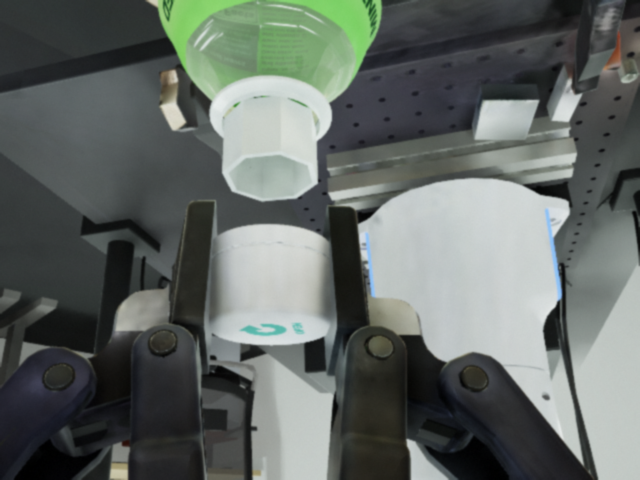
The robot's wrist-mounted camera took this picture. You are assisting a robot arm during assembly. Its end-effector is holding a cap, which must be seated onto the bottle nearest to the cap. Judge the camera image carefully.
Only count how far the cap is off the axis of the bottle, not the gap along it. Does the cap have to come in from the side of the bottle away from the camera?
Yes
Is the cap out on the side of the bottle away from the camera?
Yes
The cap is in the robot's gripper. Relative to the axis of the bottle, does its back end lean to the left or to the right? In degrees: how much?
Left, 1°
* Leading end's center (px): [271, 248]
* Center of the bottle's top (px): [270, 178]
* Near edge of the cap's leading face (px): [271, 222]
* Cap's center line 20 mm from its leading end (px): [270, 327]
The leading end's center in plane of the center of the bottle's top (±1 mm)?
No
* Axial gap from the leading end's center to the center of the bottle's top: 0.0188 m
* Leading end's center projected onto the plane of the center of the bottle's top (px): [271, 182]
